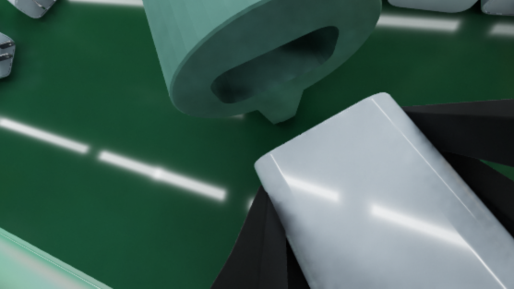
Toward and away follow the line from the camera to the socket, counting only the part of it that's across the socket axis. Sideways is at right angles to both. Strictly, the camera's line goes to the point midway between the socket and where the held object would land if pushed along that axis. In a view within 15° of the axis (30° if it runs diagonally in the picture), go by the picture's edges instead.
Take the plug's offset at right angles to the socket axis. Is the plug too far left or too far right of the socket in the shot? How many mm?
Right, 3.0 mm
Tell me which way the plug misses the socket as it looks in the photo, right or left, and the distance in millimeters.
Right, 3.0 millimeters
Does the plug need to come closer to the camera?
Yes.
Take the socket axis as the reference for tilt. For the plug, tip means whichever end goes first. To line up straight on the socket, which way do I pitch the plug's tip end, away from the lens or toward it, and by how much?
Toward the lens, 4°
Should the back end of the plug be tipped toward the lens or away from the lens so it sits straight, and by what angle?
Away from the lens, 4°
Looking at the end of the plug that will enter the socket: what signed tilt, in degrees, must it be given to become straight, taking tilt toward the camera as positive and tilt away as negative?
4°
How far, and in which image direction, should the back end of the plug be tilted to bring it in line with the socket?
5° to the left
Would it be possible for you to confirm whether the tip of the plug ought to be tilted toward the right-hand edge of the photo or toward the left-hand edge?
It ought to be tilted toward the right-hand edge.
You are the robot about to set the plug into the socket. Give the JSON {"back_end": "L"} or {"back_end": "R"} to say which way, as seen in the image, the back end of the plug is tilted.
{"back_end": "R"}
